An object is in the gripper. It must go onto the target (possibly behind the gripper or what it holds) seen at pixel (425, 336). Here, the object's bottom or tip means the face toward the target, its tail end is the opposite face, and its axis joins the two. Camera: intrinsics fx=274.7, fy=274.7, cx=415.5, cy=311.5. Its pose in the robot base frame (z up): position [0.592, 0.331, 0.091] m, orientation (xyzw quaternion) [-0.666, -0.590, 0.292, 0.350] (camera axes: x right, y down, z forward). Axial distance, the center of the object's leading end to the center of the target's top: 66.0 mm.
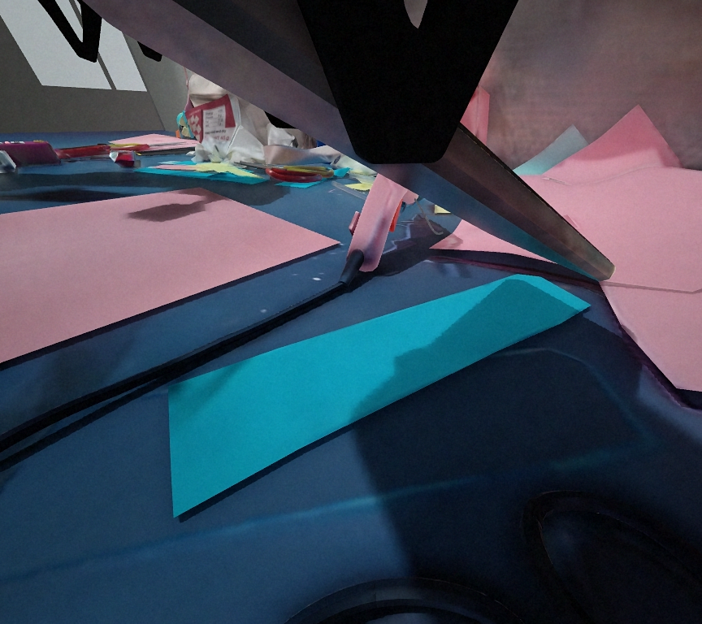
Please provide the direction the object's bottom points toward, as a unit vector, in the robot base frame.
[0.20, -0.42, -0.88]
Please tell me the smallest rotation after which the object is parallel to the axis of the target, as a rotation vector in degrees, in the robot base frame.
[25, 12, 0]
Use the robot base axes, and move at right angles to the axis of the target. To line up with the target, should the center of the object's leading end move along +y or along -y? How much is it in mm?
+y, 0.2 mm
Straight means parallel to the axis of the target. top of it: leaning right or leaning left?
right
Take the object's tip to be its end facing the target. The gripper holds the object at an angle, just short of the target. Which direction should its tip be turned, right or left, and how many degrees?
Right, 22.0 degrees
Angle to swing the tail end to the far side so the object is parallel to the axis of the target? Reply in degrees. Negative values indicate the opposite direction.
-17.4
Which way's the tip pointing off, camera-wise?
Toward the camera.
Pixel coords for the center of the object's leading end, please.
(434, 195)
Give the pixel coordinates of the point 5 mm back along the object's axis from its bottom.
(440, 181)
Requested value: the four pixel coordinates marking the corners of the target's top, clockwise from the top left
(173, 382), (523, 268), (596, 305), (157, 524)
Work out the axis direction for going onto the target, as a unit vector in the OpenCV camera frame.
[-0.02, 0.81, 0.58]
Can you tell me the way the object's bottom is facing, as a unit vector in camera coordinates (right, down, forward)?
[-0.41, 0.86, 0.31]
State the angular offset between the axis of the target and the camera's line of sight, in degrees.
49.2°
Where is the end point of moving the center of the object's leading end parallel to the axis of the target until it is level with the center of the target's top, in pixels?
(425, 336)
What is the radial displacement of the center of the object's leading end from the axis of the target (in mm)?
0.3 mm
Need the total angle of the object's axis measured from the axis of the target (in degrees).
27.8°
